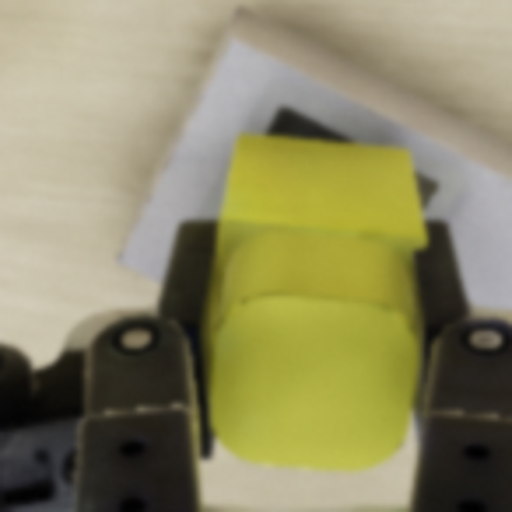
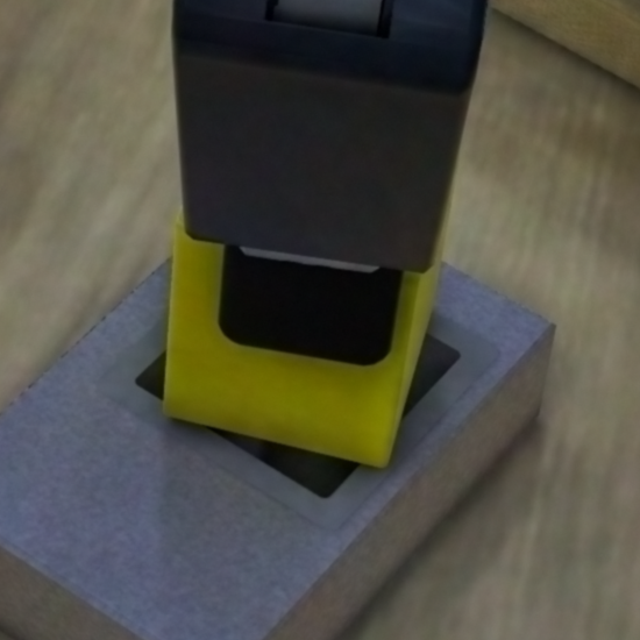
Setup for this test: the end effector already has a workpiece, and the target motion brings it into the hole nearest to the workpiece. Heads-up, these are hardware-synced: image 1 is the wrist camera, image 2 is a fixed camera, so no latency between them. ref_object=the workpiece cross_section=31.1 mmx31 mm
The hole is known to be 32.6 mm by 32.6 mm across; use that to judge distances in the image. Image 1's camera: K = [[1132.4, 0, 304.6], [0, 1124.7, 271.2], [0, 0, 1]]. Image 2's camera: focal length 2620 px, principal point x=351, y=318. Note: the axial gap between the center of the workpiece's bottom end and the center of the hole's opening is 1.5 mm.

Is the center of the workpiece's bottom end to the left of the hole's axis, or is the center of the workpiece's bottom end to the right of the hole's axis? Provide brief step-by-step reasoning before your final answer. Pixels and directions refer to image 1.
Leading end at x=315, y=220, hole at x=319, y=217
Gap along the axis ≈ 1.5 mm
Pushed straight in, it lands at x=315, y=216
Its miss has a component of 3.9 px to the left
Scale that way ≈ 5.41 px/mm
Offset = 3.9 / 5.41 = 0.7 mm
Answer: left
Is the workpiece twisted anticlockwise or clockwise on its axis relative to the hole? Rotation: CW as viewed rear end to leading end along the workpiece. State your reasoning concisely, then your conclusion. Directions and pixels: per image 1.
Across its leading end, its midline runs from x=231, y=212 to x=399, y=228
Matched to the hole, that would run from x=239, y=183 to x=389, y=256
So it's rolled about 22° anticlockwise
Answer: anticlockwise
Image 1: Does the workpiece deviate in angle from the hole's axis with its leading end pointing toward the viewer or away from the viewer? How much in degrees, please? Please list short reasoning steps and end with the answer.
Leading end at x=315, y=220
50 mm back along its center line: x=313, y=358
If it were straight, that would be at x=313, y=366
The difference has a component of 8.0 px toward the viewer
At about 5.83 px/mm, that's 8.0 / 5.83 = 1.4 mm
Its rear end leans asin(1.4 / 50) = 2° that way, so its leading end points away from the viewer
Answer: away, 2°
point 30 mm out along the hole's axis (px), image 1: x=319, y=295
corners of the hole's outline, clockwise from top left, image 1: x=281, y=104, x=441, y=184, x=354, y=319, x=202, y=249
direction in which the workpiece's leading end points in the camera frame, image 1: [0.01, -0.44, 0.90]
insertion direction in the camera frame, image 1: [0.01, -0.47, 0.88]
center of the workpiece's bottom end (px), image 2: x=301, y=357
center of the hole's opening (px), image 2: x=299, y=367
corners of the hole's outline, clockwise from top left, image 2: x=132, y=382, x=274, y=245, x=463, y=354, x=326, y=500
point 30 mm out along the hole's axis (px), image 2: x=312, y=217
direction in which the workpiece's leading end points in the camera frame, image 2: [-0.10, 0.66, 0.75]
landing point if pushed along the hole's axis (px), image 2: x=300, y=364
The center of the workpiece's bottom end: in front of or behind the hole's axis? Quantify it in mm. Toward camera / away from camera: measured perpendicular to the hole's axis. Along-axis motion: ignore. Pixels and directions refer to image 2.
behind, 0.7 mm
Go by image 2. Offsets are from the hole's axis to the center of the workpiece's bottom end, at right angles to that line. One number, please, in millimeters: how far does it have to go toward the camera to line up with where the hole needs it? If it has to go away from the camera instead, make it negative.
+0.7 mm
